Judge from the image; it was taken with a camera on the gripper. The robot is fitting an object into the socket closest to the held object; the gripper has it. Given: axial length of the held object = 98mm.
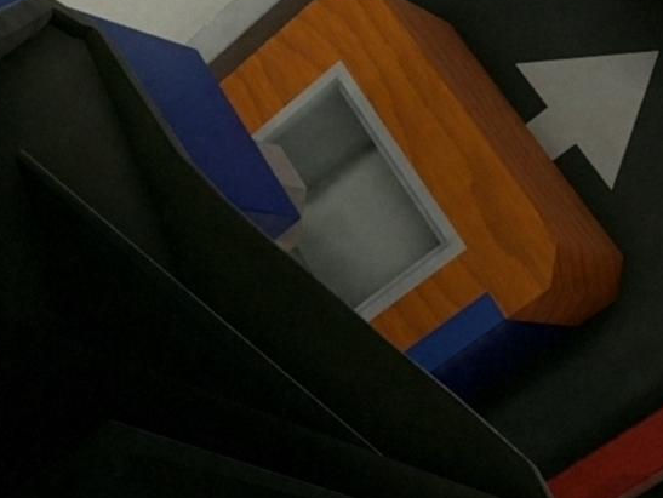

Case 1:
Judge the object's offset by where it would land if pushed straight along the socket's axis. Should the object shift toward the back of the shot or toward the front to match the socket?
Toward the front

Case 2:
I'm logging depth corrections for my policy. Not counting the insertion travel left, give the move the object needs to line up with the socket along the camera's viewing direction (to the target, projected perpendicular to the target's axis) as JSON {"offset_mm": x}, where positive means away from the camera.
{"offset_mm": -2.4}

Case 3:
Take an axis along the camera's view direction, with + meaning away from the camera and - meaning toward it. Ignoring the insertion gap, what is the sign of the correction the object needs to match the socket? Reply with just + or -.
-
